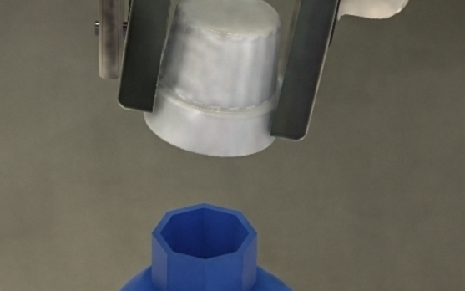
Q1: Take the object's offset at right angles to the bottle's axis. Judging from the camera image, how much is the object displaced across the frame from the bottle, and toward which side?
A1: 1 mm toward the right

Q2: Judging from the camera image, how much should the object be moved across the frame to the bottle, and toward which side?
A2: 1 mm toward the left

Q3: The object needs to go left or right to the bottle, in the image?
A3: Left

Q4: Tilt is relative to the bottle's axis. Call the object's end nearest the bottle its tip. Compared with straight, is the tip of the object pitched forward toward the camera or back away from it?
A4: The tip is pitched forward toward the camera.

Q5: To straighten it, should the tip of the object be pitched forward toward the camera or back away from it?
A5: The tip should be pitched back away from the camera.

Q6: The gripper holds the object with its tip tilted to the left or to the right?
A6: The tip is tilted to the left.

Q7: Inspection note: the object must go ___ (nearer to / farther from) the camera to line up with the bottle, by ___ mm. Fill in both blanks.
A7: Farther from, 2 mm

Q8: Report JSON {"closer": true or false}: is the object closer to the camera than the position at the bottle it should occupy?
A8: {"closer": true}

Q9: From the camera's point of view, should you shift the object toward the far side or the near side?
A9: The far side
